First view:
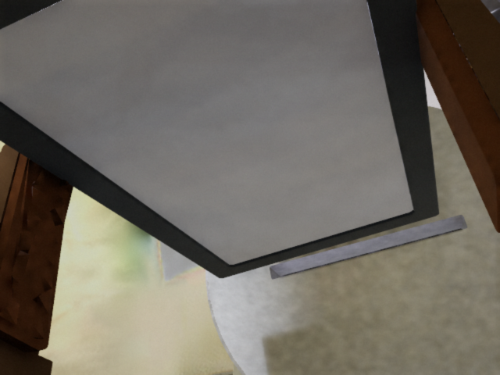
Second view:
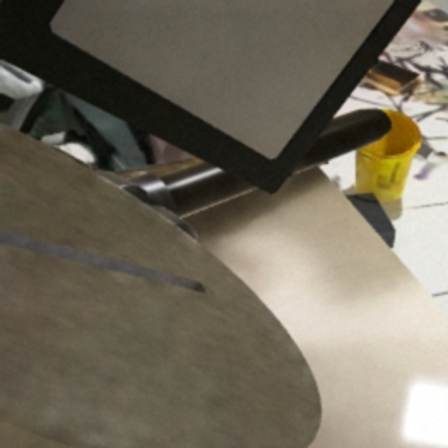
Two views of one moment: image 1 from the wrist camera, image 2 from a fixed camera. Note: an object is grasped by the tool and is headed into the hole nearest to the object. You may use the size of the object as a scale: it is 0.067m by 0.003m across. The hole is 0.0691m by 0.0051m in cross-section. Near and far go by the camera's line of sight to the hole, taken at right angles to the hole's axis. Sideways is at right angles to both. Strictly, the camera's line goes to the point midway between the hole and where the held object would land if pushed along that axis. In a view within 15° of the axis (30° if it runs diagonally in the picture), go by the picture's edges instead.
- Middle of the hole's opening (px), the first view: (363, 248)
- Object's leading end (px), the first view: (323, 244)
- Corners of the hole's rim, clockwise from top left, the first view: (269, 266), (462, 214), (467, 228), (271, 279)
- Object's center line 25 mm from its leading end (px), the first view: (300, 214)
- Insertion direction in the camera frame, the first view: [0.34, 0.40, 0.85]
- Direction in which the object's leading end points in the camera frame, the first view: [0.35, 0.40, 0.85]
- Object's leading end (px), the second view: (160, 137)
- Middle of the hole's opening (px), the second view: (88, 258)
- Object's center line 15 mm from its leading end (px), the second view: (207, 70)
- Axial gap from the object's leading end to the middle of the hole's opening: 32 mm
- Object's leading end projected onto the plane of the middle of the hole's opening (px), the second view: (65, 269)
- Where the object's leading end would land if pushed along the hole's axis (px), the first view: (343, 273)
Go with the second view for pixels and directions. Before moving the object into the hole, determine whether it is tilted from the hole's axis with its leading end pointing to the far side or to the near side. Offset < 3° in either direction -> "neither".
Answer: neither
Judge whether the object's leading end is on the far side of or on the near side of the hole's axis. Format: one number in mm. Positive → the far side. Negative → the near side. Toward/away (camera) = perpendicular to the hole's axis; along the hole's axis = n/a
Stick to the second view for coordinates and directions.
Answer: -11
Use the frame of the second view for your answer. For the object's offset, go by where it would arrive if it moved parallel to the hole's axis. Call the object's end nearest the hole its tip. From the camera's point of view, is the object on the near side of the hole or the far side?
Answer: The near side.
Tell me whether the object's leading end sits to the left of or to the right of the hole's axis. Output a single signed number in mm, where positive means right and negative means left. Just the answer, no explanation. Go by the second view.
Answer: -2
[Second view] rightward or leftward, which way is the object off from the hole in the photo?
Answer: leftward
